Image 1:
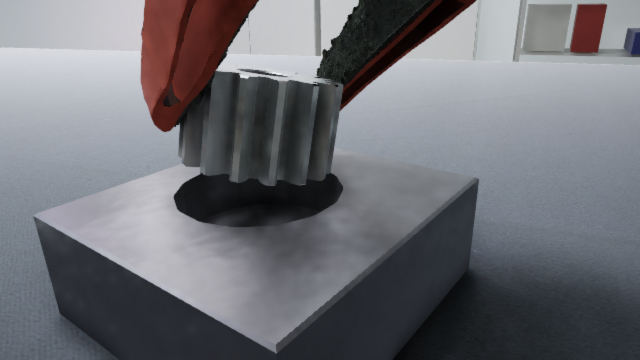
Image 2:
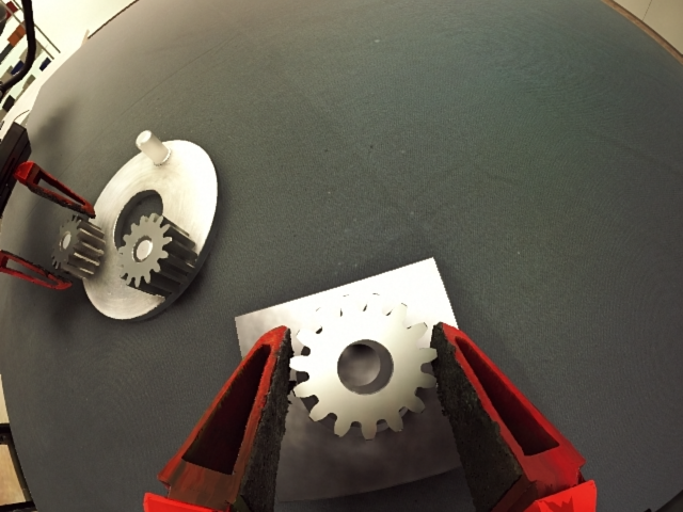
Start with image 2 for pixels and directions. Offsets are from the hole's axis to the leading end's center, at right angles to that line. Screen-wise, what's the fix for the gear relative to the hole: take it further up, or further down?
Take it further down on the screen.
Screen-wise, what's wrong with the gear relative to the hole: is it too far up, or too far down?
It's too far up on the screen.
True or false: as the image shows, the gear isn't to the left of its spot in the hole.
True
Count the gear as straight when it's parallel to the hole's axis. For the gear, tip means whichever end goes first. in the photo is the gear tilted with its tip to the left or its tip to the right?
left
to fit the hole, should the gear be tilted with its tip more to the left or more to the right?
right
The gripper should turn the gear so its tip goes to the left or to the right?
So the tip goes to the right.
